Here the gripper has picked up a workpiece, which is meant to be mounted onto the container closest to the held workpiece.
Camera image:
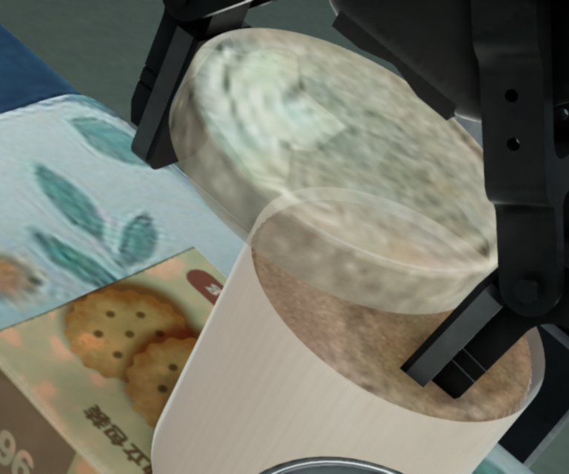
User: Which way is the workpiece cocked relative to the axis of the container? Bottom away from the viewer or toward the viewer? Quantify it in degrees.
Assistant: 1° away

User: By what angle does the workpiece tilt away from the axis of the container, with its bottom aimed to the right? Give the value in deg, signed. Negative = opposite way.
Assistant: -3

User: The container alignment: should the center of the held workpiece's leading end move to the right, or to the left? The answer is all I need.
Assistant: Right

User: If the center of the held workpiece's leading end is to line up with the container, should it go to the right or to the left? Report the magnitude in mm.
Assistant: 26 mm right

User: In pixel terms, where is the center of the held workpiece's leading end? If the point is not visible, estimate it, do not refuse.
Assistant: [337, 178]

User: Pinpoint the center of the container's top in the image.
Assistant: [397, 299]

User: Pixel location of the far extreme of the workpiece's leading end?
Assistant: [383, 115]

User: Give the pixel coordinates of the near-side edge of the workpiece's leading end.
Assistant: [274, 264]

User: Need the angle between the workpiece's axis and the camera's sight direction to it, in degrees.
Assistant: 60

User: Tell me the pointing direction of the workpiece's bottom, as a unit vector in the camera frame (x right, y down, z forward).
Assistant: [-0.46, 0.70, 0.55]

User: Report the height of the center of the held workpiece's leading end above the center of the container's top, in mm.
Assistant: 21

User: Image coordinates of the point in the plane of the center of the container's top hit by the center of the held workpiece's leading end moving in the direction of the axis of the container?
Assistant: [299, 247]

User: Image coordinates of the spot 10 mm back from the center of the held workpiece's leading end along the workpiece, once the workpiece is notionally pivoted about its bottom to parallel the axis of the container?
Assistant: [356, 144]
